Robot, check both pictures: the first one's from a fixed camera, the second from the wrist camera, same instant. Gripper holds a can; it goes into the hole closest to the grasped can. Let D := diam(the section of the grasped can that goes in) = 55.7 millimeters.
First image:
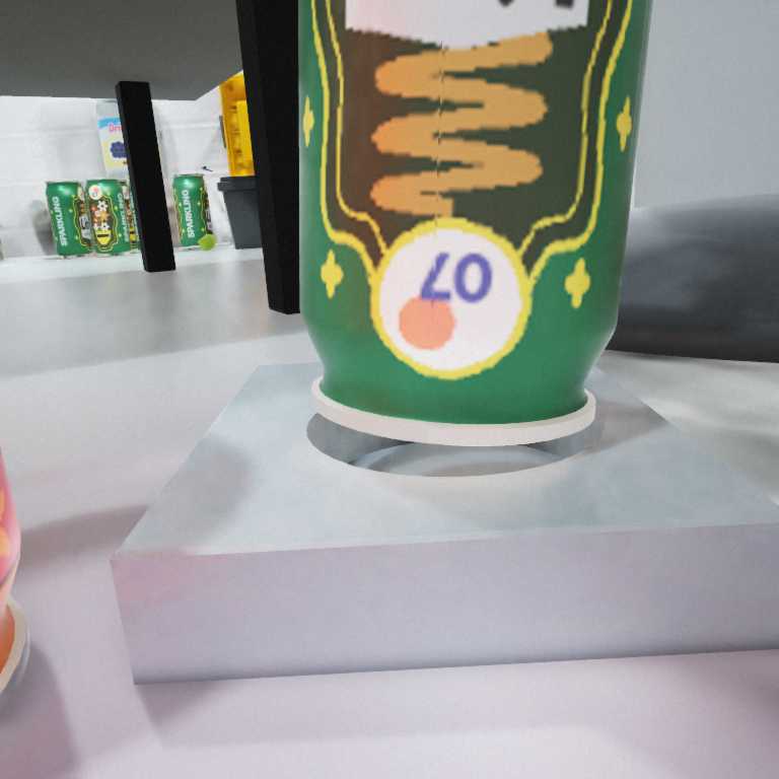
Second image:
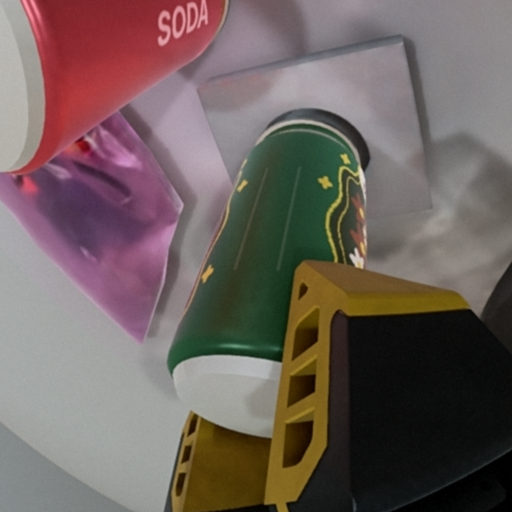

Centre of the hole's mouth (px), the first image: [452, 417]
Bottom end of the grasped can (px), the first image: [450, 402]
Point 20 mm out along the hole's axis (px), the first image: [449, 316]
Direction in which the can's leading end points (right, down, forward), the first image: [-0.03, 0.97, 0.24]
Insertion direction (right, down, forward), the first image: [0.06, 0.96, 0.28]
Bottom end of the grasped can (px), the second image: [305, 165]
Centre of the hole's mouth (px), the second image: [312, 162]
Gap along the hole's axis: 3.9 mm
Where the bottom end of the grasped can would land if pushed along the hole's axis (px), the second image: [307, 161]
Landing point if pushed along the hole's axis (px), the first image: [450, 421]
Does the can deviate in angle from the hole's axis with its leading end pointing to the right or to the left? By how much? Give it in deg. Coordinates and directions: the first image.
5° left
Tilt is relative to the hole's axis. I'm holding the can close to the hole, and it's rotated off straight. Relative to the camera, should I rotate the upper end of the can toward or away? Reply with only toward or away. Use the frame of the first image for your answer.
toward
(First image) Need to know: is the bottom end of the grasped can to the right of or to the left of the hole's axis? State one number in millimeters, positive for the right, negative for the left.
-0.3
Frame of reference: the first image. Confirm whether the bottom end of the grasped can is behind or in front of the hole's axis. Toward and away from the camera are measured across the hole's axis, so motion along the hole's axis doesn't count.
In front
